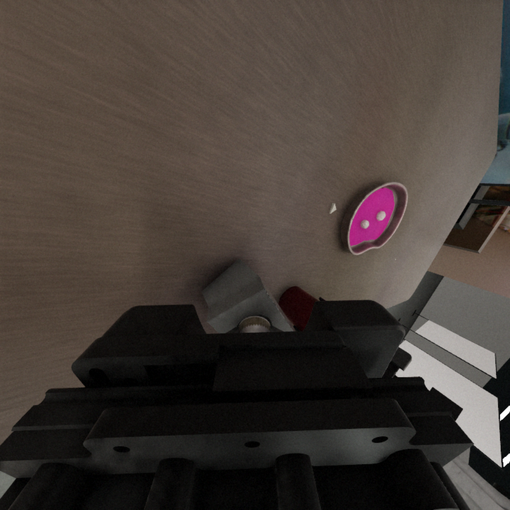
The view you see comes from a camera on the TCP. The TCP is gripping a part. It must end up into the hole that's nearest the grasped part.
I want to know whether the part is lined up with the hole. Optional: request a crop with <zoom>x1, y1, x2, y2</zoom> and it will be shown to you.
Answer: <zoom>220, 280, 320, 380</zoom>
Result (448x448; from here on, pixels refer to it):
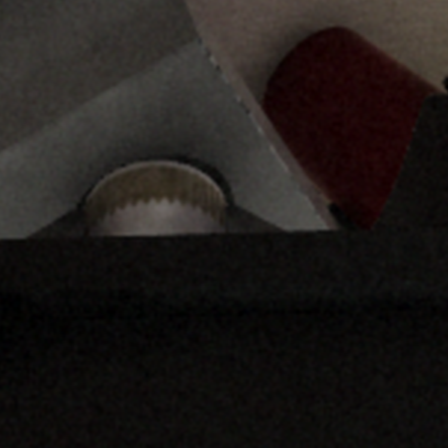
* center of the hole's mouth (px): (154, 219)
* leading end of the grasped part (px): (155, 215)
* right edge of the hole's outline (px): (234, 199)
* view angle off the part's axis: 47°
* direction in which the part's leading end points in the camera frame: [-0.03, -0.39, 0.92]
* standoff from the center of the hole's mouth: 0.0040 m
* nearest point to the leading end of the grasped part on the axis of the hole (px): (158, 235)
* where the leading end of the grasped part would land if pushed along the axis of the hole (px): (152, 200)
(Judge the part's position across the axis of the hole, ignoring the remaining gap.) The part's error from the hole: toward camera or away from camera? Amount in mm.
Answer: Toward camera, 5.7 mm.
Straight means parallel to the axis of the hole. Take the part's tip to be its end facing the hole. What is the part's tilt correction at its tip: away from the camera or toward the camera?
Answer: The tip needs 2° toward the camera.
